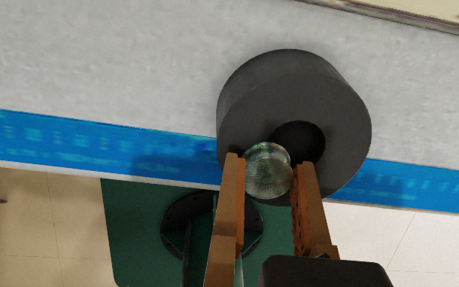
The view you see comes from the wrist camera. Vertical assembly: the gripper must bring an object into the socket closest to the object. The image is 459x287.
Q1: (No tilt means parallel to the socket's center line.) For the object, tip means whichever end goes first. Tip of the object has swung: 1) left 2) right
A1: 2

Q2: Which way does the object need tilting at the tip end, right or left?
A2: Left

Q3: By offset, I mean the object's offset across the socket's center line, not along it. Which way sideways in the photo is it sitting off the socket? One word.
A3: left

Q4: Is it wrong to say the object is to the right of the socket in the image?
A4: Yes

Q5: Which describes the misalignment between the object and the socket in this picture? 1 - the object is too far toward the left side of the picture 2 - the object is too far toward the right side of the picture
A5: 1

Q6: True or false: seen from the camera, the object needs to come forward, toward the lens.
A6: True

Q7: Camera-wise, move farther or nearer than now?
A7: Nearer

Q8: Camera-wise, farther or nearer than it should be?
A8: Farther
